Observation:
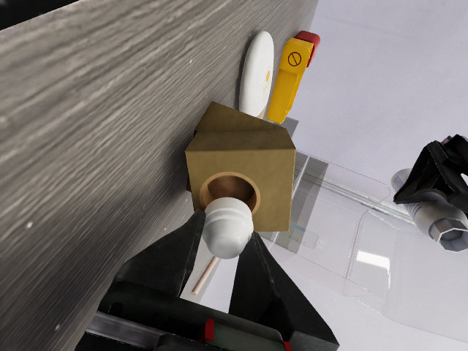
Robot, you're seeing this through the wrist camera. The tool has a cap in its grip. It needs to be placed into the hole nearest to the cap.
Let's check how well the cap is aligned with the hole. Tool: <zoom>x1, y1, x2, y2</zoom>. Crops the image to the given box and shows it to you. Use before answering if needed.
<zoom>190, 160, 300, 270</zoom>
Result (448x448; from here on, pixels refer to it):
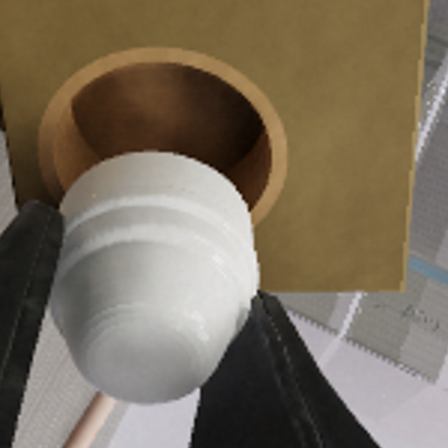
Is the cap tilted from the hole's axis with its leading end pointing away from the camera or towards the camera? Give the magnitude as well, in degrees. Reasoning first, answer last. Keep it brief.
If it were straight, the cap would be seen about 39° from end-on
It's seen about 39° from end-on
Its tail end leans 39 - 39 = 0°
Answer: 0°
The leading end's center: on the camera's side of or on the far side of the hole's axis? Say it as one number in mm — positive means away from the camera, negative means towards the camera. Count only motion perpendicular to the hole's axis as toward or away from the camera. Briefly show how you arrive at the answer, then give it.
Leading end at (154, 231), hole at (161, 158)
Gap along the axis ≈ 1.7 mm
Pushed straight in, it lands at (155, 224)
Its miss has a component of 66.7 px away from the camera
Scale that way ≈ 4.74 px/mm
Offset = 66.7 / 4.74 = 14.1 mm
Answer: +14.1
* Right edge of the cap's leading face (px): (250, 242)
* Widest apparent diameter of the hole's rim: 219 px
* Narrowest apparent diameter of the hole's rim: 181 px
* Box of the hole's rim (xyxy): [52, 61, 271, 244]
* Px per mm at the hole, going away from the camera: 4.9
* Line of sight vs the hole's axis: 34°
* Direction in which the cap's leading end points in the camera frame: [0.04, -0.48, 0.88]
